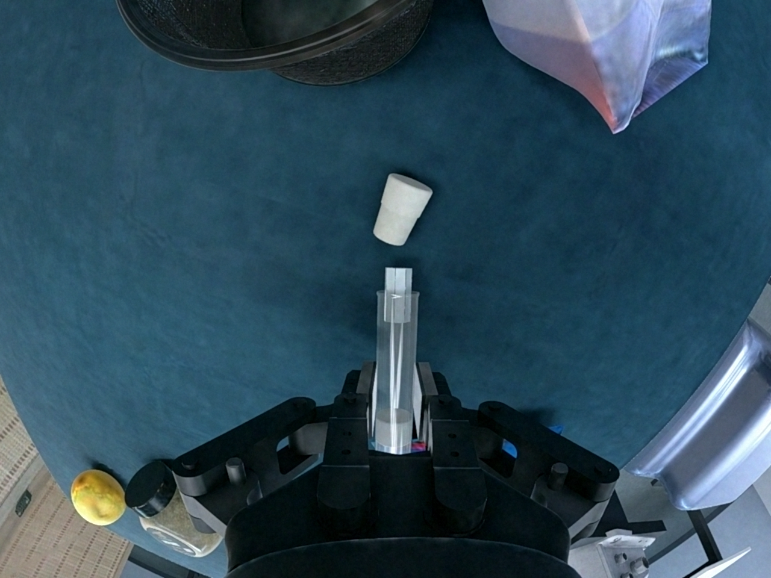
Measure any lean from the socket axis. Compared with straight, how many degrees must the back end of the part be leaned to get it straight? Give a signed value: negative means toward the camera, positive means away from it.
+21°
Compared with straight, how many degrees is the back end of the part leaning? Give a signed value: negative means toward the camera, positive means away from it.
-21°
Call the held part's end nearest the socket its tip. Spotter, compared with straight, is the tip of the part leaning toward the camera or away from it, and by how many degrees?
Away from the camera, 21°
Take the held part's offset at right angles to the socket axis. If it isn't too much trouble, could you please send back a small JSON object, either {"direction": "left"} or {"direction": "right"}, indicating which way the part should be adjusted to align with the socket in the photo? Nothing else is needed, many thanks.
{"direction": "left"}
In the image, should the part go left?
Yes
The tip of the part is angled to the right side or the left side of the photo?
It is angled to the left side.
